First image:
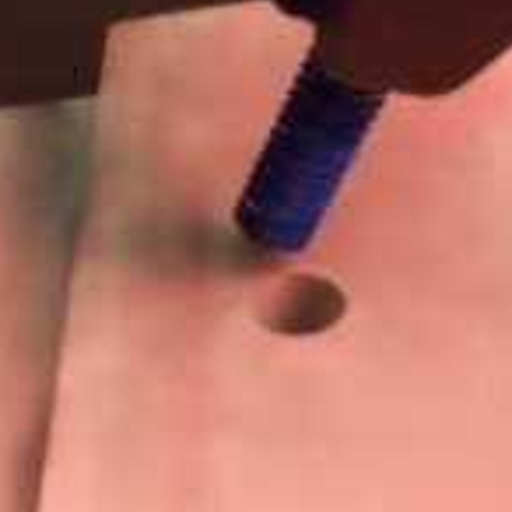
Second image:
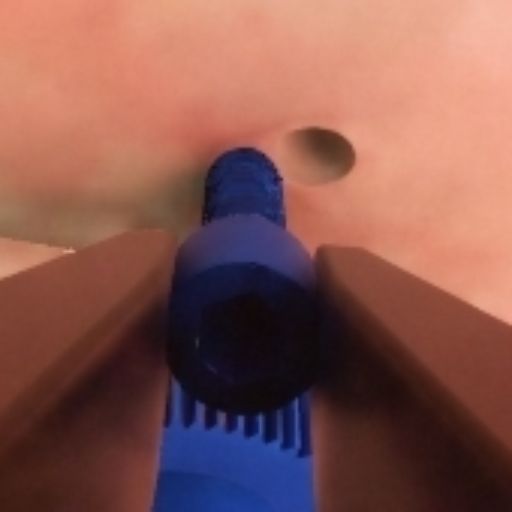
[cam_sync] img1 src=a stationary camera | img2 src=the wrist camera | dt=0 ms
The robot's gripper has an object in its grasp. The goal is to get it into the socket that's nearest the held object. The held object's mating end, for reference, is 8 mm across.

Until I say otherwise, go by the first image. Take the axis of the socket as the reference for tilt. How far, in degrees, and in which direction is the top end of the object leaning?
23.7° to the right
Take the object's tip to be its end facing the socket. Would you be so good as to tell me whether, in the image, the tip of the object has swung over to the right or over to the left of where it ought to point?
It has swung 23.7° over to the left.
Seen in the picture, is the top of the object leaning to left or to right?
right
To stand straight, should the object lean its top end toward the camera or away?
toward
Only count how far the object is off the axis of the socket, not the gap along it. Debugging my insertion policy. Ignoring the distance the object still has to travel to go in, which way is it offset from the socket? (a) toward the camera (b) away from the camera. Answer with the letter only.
b
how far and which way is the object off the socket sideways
2.4 mm left
